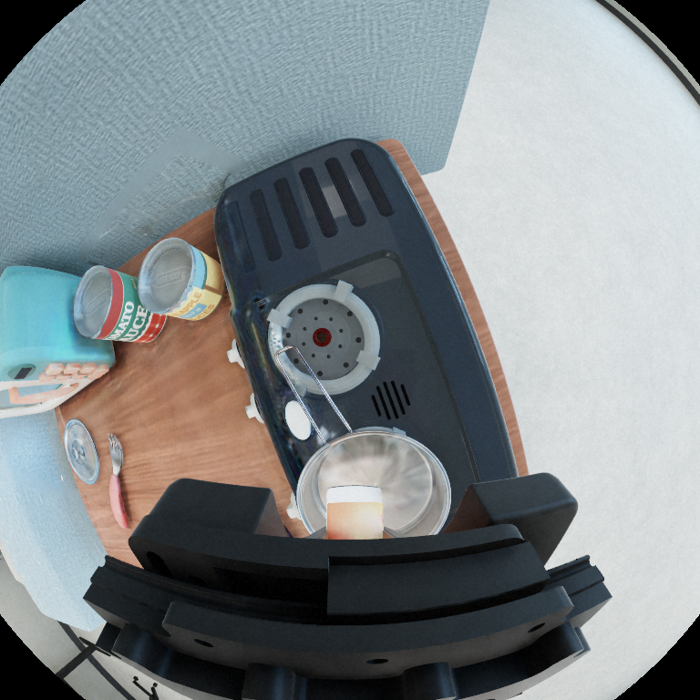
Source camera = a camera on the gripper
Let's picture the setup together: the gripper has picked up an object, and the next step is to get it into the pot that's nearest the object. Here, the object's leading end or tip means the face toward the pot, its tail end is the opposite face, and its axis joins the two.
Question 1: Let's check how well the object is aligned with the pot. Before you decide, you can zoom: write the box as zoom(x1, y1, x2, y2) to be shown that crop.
zoom(270, 380, 570, 680)
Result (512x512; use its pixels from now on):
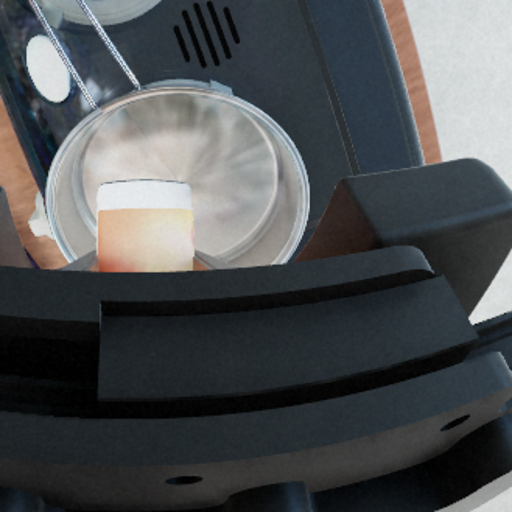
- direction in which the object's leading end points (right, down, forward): [-0.02, -0.16, 0.99]
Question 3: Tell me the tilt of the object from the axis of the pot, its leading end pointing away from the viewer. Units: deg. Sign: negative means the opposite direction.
-10
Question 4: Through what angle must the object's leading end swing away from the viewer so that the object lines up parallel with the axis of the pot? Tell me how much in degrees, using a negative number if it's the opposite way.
10
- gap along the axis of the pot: 24 mm
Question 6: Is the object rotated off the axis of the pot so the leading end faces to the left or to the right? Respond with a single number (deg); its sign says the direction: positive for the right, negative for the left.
-8
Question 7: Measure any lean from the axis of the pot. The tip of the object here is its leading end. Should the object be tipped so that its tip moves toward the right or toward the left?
Its tip should move toward the right.
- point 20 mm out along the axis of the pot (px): (175, 240)
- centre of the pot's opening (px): (177, 213)
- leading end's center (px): (142, 247)
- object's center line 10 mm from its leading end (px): (143, 267)
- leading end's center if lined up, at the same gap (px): (175, 246)
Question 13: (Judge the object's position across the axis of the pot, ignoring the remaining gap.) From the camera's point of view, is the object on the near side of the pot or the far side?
The far side.
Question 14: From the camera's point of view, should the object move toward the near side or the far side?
Toward the near side.
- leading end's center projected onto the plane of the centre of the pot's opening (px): (149, 214)
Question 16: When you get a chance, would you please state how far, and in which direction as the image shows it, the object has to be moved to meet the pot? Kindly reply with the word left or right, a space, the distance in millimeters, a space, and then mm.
right 10 mm
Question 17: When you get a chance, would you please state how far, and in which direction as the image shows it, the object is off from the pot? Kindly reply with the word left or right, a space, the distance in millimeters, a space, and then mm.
left 10 mm
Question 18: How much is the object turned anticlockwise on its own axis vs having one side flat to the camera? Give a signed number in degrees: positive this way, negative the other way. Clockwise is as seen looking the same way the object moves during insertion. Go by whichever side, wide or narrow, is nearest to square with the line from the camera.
-2
